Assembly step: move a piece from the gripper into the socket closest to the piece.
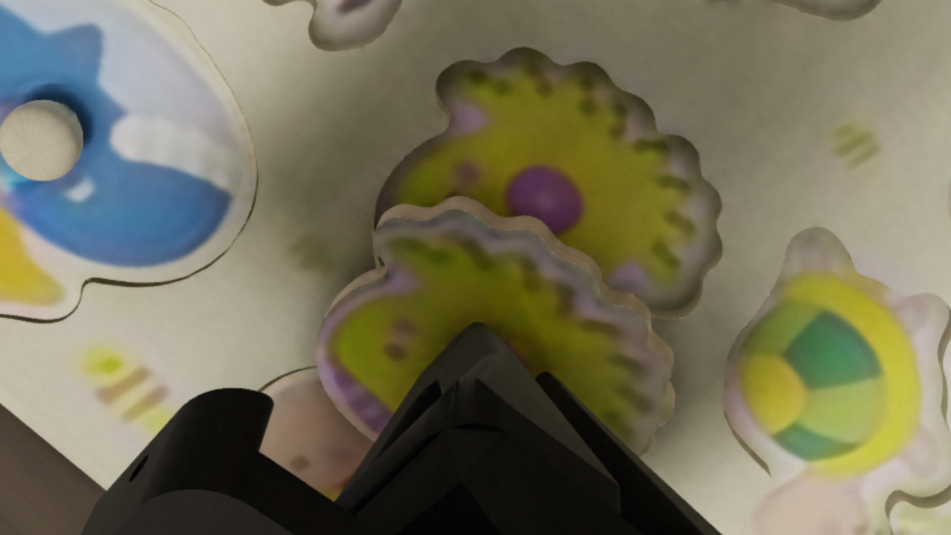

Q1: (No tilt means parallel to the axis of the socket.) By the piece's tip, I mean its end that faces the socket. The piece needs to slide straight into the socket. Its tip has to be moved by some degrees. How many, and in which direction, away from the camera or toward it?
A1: 12 degrees, away from the camera.

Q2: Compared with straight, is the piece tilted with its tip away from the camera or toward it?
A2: It's tilted with its tip toward the camera.

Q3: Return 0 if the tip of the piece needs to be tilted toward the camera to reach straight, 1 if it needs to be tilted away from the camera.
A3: 1

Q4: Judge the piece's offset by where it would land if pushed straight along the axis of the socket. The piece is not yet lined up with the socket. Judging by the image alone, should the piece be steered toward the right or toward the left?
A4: Toward the right

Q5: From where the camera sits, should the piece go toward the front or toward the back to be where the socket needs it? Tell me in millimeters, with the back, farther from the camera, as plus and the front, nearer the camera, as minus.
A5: -15.2 mm

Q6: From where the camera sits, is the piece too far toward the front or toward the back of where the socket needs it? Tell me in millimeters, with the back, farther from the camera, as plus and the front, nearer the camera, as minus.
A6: +15.2 mm

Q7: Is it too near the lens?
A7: No

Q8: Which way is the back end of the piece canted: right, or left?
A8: It's canted left.

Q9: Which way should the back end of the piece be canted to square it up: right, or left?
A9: It should be canted right.

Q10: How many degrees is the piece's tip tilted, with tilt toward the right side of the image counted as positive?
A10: 9°
